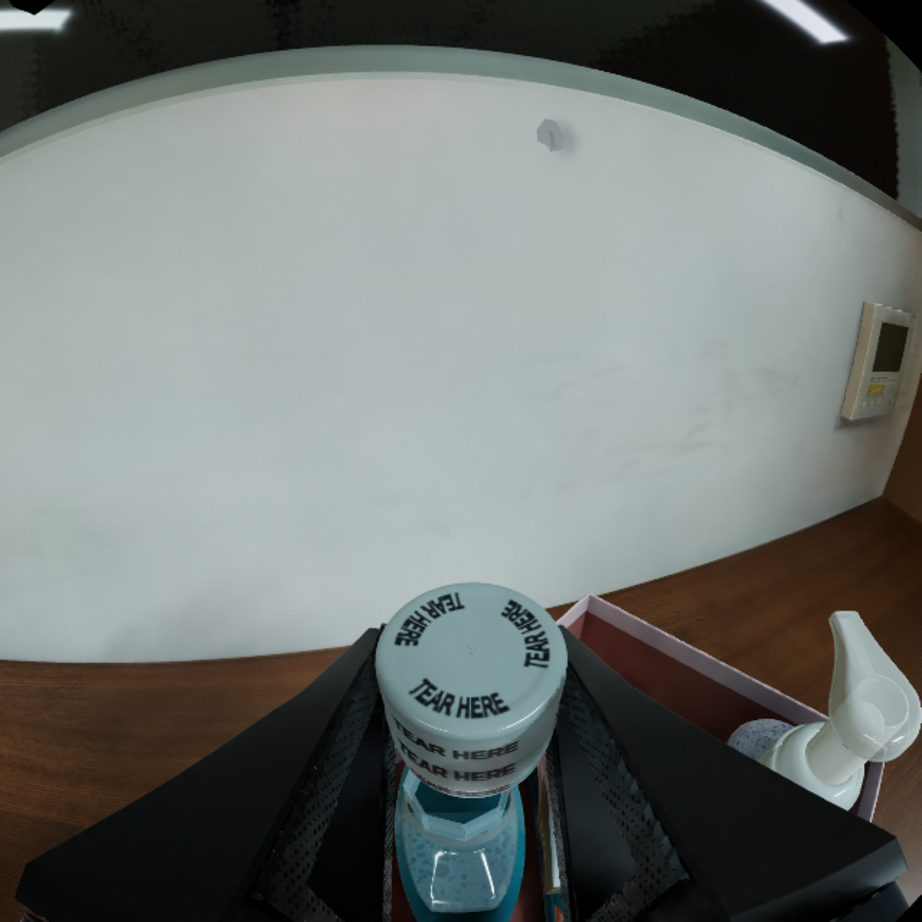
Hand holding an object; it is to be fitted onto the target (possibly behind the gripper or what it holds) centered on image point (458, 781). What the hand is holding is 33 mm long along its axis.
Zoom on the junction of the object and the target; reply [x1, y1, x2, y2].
[310, 552, 680, 922]
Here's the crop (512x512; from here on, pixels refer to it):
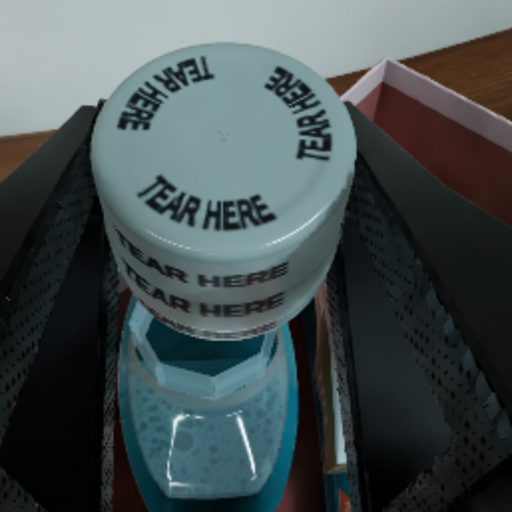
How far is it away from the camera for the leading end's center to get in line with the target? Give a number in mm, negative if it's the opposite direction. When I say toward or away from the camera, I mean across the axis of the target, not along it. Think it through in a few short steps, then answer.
Leading end at (224, 247), target at (205, 317)
Gap along the axis ≈ 21.1 mm
Pushed straight on, it lands at (223, 301)
Its miss has a component of 15.3 px away from the camera
Scale that way ≈ 4.83 px/mm
Offset = 15.3 / 4.83 = 3.2 mm
Answer: -3.2
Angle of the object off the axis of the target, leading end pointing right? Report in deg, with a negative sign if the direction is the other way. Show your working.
Leading end at (224, 247)
30 mm back along its center line: (223, 146)
If it were straight, that would be at (226, 126)
The difference has a component of 3.5 px left
At about 8.46 px/mm, that's 3.5 / 8.46 = 0.4 mm
Its rear end leans asin(0.4 / 30) = 1° that way, so its leading end points right
Answer: +1
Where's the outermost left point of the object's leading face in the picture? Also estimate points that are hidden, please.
(121, 246)
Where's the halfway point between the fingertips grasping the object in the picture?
(220, 130)
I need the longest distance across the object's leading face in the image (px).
207 px
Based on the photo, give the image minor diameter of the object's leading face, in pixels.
178 px
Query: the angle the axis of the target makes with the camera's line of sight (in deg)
23 deg
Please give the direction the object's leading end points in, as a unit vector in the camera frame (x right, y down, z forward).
[0.02, 0.84, 0.55]
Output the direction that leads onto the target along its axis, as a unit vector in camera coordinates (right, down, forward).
[0.01, 0.89, 0.46]
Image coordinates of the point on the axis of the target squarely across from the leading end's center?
(203, 264)
